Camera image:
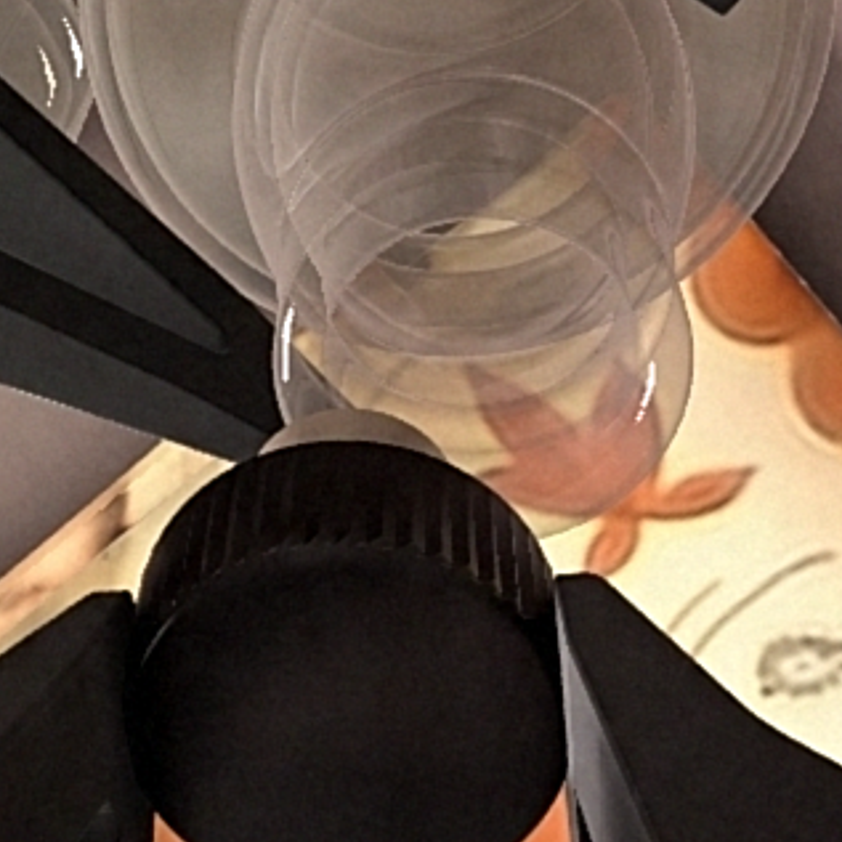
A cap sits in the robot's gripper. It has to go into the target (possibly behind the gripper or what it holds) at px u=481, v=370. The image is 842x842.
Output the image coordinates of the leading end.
[352, 491]
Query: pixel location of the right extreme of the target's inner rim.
[645, 369]
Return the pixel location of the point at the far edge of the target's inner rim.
[481, 511]
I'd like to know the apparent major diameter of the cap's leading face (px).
210 px
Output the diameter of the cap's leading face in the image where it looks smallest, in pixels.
176 px
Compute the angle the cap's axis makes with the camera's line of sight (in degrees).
33°
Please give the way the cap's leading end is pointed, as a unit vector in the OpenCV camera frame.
[0.09, -0.42, 0.90]
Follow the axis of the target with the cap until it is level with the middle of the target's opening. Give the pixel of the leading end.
[352, 484]
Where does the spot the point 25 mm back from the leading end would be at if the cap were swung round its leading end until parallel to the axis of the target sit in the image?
[342, 690]
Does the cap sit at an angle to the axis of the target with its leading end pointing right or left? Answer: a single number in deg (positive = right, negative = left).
0
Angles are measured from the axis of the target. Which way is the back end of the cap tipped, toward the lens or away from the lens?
Away from the lens
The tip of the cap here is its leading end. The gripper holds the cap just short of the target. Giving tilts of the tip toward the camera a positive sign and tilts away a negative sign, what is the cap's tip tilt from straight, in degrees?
+4°
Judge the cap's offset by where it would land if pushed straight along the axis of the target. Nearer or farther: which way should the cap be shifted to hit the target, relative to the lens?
Nearer
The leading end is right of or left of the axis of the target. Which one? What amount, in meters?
Left, 0.009 m
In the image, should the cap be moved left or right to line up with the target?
Right
